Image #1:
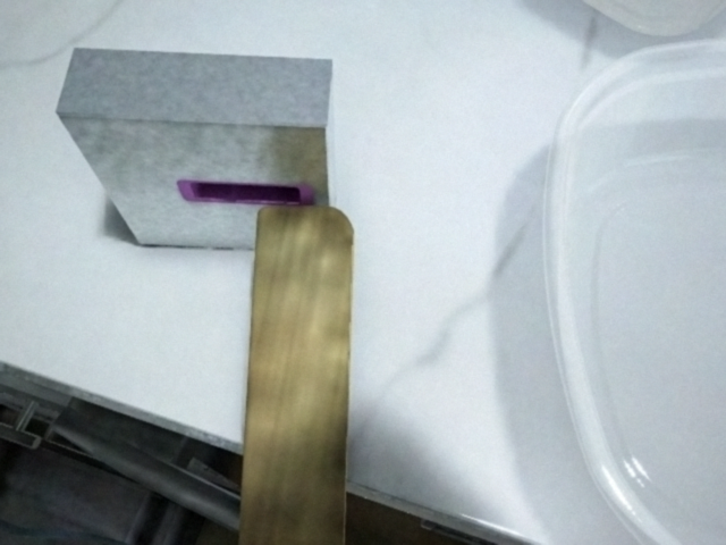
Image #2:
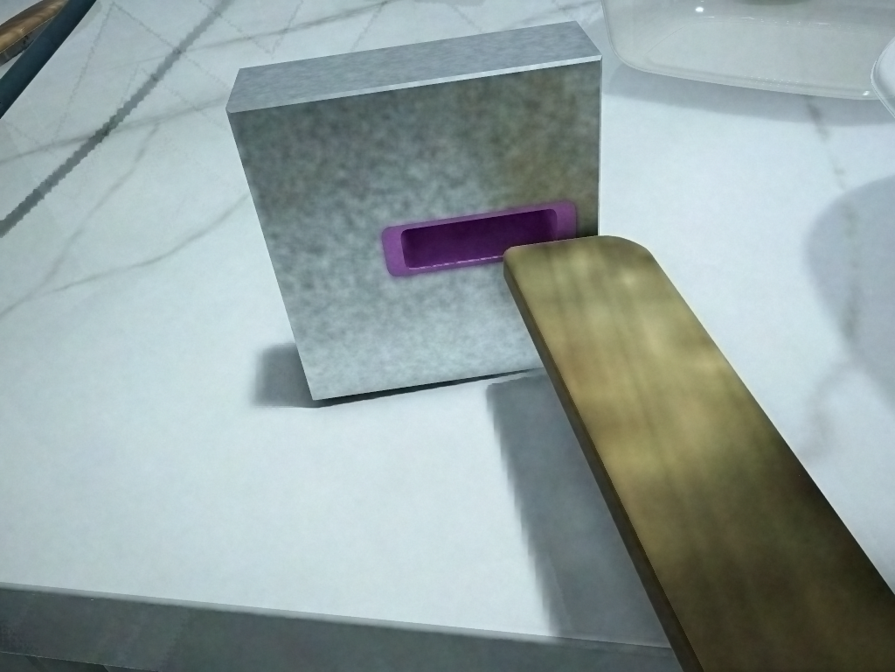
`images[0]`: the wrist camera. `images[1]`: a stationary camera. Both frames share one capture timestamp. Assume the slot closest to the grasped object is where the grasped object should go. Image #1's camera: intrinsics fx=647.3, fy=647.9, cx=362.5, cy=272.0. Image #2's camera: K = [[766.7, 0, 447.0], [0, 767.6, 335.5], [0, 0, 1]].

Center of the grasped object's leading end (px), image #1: [308, 209]
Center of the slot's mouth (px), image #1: [246, 193]
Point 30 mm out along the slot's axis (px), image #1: [234, 286]
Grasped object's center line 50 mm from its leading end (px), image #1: [297, 364]
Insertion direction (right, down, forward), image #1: [0.04, -0.91, 0.41]
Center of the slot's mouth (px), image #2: [480, 239]
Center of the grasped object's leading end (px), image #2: [569, 250]
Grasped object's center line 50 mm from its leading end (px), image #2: [648, 396]
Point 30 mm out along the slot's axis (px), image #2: [501, 328]
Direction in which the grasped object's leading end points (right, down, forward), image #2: [-0.10, -0.54, 0.84]
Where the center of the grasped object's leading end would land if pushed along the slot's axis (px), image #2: [568, 245]
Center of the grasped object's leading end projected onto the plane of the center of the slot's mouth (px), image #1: [308, 204]
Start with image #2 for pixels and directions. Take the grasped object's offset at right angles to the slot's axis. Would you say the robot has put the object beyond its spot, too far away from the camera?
Yes
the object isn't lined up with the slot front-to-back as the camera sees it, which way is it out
back, away from the camera
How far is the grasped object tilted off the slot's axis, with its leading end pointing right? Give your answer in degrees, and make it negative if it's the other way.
-2
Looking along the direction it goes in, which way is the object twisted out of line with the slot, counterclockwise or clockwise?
It's twisted 4° clockwise out of line.
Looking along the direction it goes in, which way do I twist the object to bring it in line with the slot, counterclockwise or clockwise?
Twist it 4° counterclockwise.
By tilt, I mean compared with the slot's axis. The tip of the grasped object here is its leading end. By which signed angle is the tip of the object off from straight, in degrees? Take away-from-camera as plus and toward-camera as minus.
+5°
